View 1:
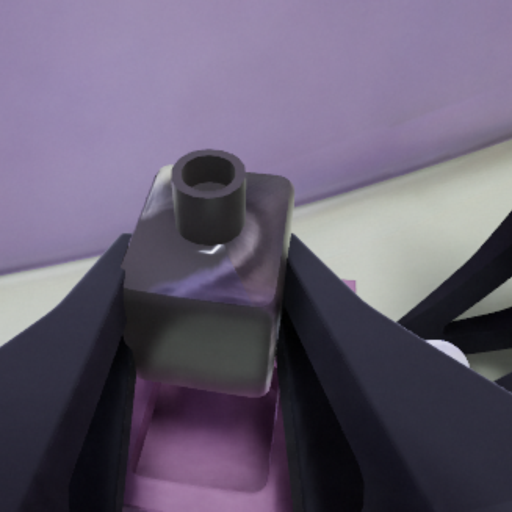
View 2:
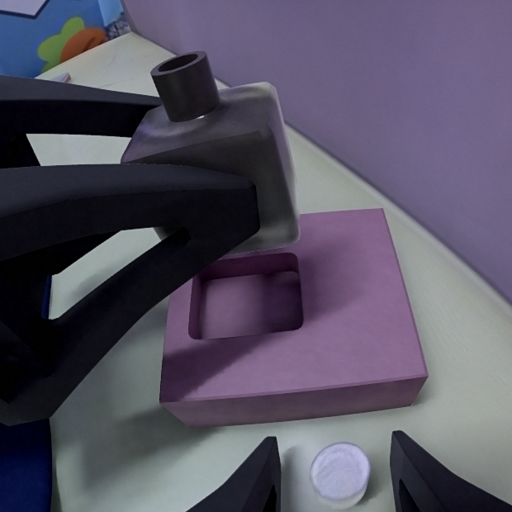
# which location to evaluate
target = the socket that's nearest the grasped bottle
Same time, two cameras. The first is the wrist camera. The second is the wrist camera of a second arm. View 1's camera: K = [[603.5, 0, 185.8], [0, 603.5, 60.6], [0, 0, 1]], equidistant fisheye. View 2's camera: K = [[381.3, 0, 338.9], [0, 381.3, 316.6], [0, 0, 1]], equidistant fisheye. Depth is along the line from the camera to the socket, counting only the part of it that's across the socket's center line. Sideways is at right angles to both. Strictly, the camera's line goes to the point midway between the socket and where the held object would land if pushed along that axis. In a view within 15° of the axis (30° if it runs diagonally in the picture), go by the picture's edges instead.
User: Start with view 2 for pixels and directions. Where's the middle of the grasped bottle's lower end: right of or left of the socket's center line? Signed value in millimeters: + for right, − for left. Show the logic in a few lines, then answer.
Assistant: Lower end at [237, 219], socket at [244, 293]
Gap along the axis ≈ 31.9 mm
Pushed straight in, it lands at [256, 290]
Its miss has a component of 12.8 px right
Scale that way ≈ 3.11 px/mm
Offset = 12.8 / 3.11 = 4.1 mm
Final answer: 4.1
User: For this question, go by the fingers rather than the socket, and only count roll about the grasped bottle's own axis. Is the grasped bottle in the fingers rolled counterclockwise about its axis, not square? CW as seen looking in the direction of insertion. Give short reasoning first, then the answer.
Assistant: Across its lower end, its midline runs from [180, 229] to [299, 209]
Square in the fingers, that would run from [179, 238] to [297, 201]
So it's rolled about 12° clockwise
Final answer: no
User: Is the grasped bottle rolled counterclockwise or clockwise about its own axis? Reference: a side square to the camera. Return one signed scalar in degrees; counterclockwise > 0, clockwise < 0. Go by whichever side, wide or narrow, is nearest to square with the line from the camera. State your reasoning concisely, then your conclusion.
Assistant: Across its lower end, its midline runs from [180, 229] to [299, 209]
Square to the camera, that would run from [180, 242] to [295, 197]
So it's rolled about 17° clockwise
Final answer: -17
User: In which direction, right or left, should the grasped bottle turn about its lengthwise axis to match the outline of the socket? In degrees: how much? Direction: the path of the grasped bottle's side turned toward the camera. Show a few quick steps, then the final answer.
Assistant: Across its lower end, its midline runs from [180, 229] to [299, 209]
Matched to the socket, that would run from [180, 230] to [299, 208]
So it's rolled about 1° left
Final answer: 1° right
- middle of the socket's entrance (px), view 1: [210, 419]
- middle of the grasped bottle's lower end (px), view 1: [213, 326]
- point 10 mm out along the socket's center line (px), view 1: [211, 398]
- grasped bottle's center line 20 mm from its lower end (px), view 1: [215, 264]
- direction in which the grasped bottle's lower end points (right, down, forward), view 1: [0.01, 0.86, 0.52]
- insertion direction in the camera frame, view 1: [0.01, 0.89, 0.45]
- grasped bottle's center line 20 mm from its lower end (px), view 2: [215, 156]
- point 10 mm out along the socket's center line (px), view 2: [238, 274]
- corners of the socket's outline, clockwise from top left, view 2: [194, 263], [297, 251], [304, 329], [186, 341]
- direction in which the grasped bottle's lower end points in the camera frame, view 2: [0.06, 0.50, 0.86]
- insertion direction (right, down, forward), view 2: [-0.02, 0.52, 0.86]
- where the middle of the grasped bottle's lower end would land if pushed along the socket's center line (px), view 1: [210, 404]
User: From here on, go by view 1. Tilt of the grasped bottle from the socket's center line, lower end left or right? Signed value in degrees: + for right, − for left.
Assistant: 0
